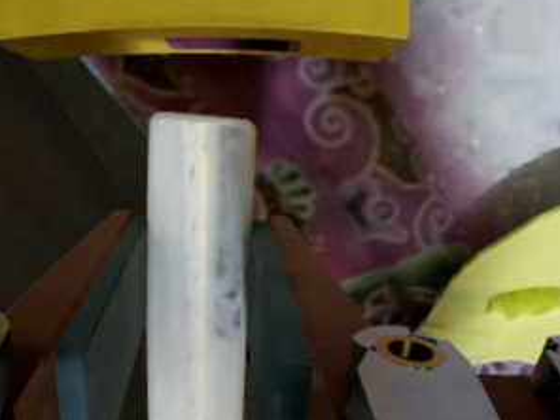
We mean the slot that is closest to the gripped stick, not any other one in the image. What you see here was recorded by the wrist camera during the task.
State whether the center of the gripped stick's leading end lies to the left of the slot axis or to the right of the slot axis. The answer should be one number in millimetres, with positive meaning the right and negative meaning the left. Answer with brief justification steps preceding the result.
Leading end at (201, 113), slot at (233, 44)
Gap along the axis ≈ 14.7 mm
Pushed straight in, it lands at (204, 38)
Its miss has a component of 29.9 px to the left
Scale that way ≈ 5.25 px/mm
Offset = 29.9 / 5.25 = 5.7 mm
Answer: -5.7

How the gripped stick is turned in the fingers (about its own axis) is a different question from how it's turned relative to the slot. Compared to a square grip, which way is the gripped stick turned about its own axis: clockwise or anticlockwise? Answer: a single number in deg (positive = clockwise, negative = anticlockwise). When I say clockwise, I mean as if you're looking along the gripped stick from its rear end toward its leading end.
-1

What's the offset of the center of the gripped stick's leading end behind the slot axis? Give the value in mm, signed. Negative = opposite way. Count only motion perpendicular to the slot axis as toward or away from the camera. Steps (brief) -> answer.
Leading end at (201, 113), slot at (233, 44)
Gap along the axis ≈ 14.7 mm
Pushed straight in, it lands at (204, 38)
Its miss has a component of 4.9 px toward the viewer
Scale that way ≈ 1.04 px/mm
Offset = 4.9 / 1.04 = 4.7 mm
Answer: -4.7

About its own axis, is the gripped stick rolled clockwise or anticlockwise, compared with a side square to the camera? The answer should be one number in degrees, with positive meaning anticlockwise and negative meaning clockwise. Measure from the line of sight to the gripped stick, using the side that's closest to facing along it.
3

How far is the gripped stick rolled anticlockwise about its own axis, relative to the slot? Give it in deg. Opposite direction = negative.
-4

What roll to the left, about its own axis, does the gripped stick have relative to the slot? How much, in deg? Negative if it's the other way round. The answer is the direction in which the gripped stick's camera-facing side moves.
-4
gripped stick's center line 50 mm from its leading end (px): (193, 366)
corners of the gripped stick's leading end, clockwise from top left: (149, 110), (252, 113), (250, 117), (155, 114)
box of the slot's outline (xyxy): [175, 38, 289, 51]
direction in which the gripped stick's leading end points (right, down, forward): [0.04, -0.95, -0.30]
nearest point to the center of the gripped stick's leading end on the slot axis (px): (231, 116)
